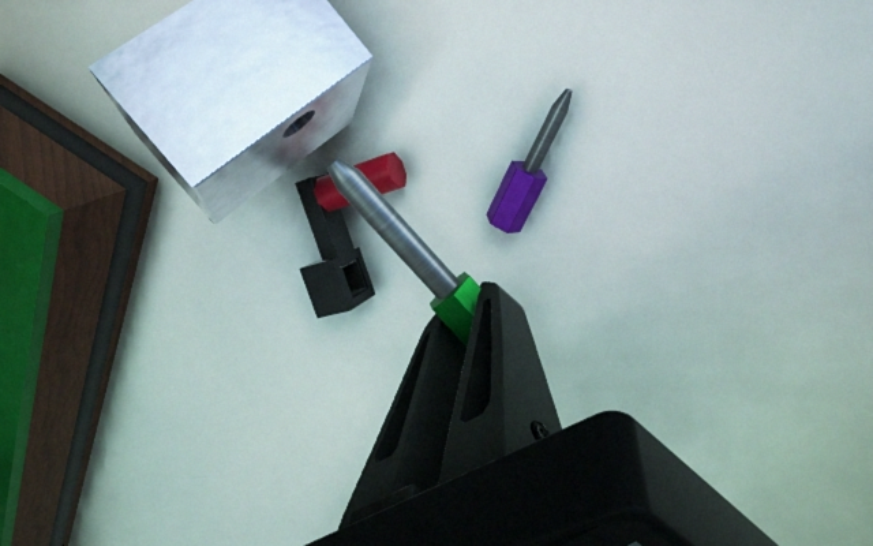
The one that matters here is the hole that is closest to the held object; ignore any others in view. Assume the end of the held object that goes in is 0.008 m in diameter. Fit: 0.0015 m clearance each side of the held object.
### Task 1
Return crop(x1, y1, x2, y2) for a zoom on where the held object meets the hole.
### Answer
crop(240, 70, 450, 280)
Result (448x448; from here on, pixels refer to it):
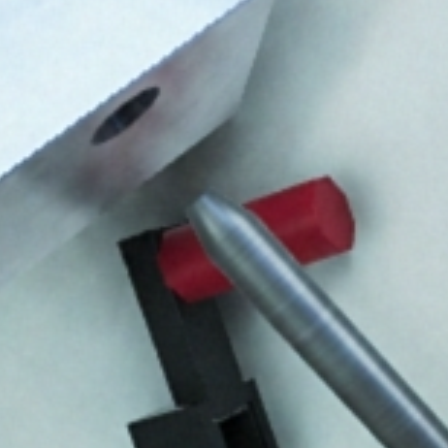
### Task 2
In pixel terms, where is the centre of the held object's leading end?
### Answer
[197, 198]
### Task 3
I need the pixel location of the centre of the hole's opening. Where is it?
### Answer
[125, 116]
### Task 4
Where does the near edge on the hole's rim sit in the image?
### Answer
[118, 107]
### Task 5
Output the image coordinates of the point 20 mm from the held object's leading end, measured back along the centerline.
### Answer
[305, 317]
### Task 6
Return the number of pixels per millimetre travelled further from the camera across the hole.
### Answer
1.9
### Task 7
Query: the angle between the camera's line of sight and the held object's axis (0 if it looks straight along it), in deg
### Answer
87°
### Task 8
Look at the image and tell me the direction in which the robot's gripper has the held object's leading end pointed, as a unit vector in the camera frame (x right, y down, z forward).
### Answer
[-0.66, -0.73, -0.18]
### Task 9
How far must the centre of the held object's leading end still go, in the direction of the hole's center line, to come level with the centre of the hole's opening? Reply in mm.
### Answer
13 mm
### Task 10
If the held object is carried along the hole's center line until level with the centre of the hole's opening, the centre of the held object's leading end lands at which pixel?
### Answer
[126, 113]
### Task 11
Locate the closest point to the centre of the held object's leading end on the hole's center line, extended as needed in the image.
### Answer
[196, 200]
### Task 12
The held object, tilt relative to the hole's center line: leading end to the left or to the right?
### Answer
Left
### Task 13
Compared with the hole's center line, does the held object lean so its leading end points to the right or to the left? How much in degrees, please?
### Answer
Left, 3°
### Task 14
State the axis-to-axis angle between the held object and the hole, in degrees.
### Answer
6°
